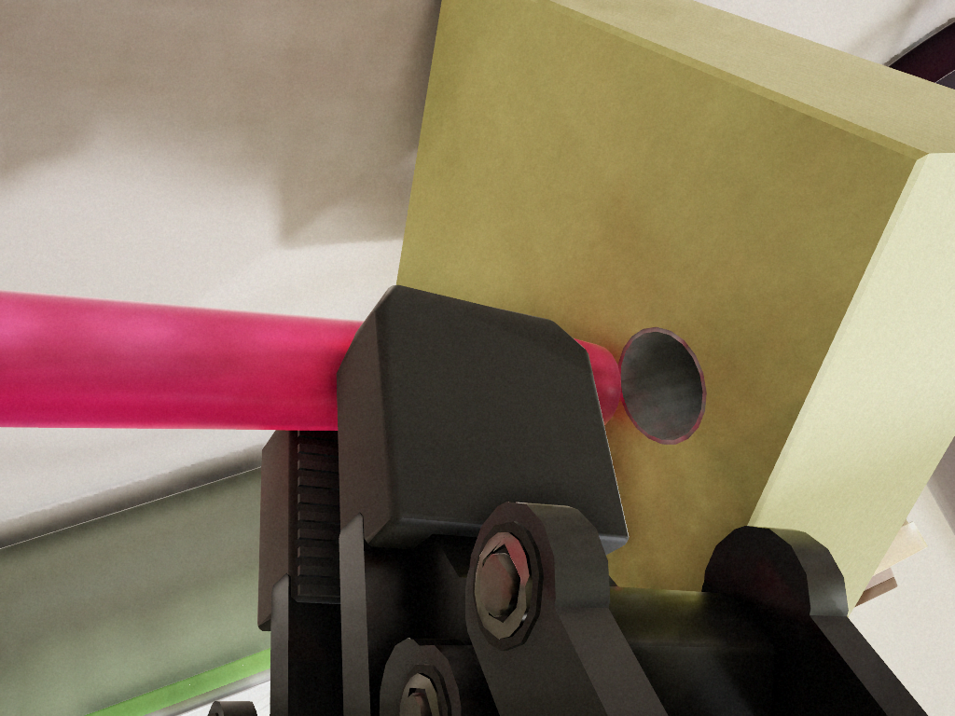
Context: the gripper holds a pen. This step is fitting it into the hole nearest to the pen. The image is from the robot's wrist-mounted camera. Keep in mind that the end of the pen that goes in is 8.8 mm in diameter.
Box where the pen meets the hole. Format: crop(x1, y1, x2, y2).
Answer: crop(450, 150, 760, 460)
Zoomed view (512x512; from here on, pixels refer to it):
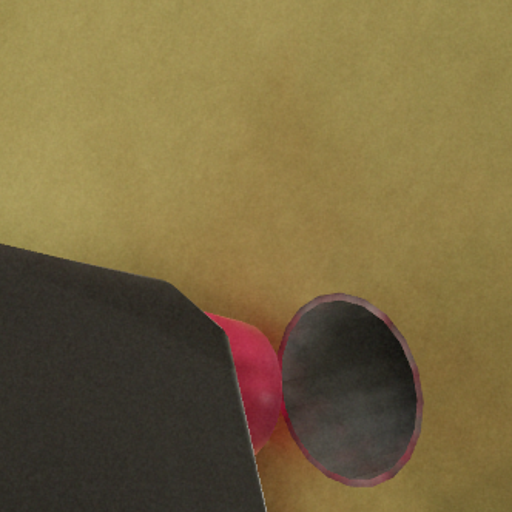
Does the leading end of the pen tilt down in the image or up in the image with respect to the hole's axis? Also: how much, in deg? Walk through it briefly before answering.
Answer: Leading end at [251, 392]
10 mm back along its center line: [112, 385]
If it were straight, that would be at [116, 423]
The difference has a component of 37.2 px up in the image
At about 18.35 px/mm, that's 37.2 / 18.35 = 2.0 mm
Its back end leans asin(2.0 / 10) = 12° that way, so its leading end points down in the image
Answer: 12 deg down
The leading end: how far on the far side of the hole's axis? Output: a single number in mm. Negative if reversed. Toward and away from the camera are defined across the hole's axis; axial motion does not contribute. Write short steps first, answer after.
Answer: Leading end at [251, 392], hole at [345, 390]
Gap along the axis ≈ 1.2 mm
Pushed straight in, it lands at [266, 389]
Its miss has a component of 76.8 px away from the camera
Scale that way ≈ 12.27 px/mm
Offset = 76.8 / 12.27 = 6.3 mm
Answer: 6.3
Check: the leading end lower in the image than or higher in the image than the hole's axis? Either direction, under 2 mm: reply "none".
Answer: none
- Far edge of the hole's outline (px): [284, 404]
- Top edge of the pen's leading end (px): [245, 323]
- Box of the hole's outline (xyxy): [281, 301, 416, 479]
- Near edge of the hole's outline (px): [413, 375]
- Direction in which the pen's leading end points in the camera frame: [0.84, 0.05, 0.54]
